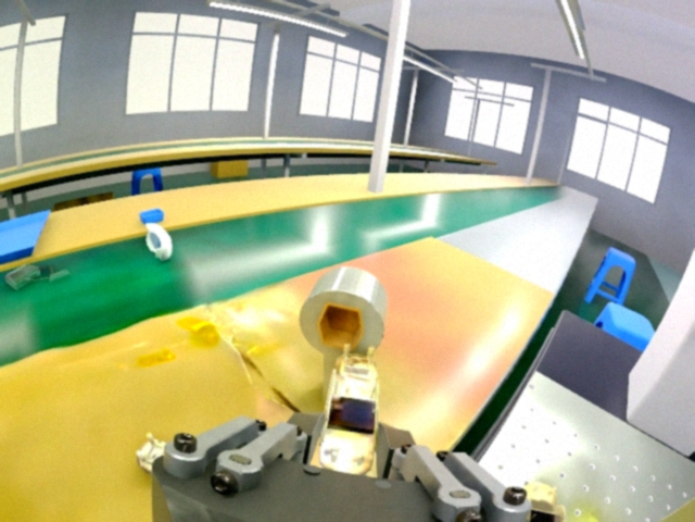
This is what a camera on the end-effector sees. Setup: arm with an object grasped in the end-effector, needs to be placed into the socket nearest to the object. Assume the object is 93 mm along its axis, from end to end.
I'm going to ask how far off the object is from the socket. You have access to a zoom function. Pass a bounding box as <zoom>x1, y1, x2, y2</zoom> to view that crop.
<zoom>160, 232, 450, 522</zoom>
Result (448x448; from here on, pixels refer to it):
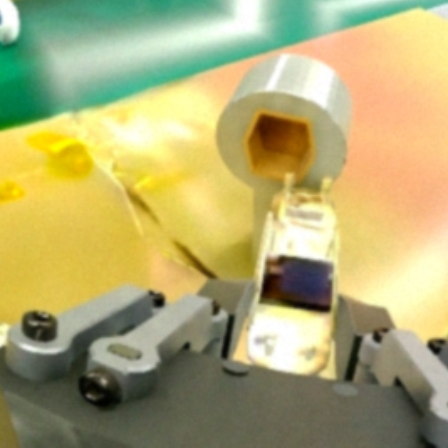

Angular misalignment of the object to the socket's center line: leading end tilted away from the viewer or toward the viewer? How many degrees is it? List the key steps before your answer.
Leading end at (305, 189)
50 mm back along its center line: (296, 277)
If it were straight, that would be at (283, 273)
The difference has a component of 0.7 px away from the viewer
At about 1.57 px/mm, that's 0.7 / 1.57 = 0.4 mm
Its rear end leans asin(0.4 / 50) = 0° that way
So: 0 deg

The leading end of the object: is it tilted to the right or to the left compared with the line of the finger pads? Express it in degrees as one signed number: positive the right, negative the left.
-3

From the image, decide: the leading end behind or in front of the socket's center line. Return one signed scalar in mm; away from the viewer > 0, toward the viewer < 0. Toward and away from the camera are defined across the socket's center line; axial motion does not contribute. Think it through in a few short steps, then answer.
Leading end at (305, 189), socket at (279, 148)
Gap along the axis ≈ 5.6 mm
Pushed straight in, it lands at (307, 182)
Its miss has a component of 24.2 px away from the viewer
Scale that way ≈ 1.67 px/mm
Offset = 24.2 / 1.67 = 14.5 mm
So: +14.5

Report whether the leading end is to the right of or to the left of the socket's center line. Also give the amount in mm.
Right, 16.7 mm

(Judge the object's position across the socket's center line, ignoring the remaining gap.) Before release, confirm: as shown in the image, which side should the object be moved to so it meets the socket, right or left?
Left
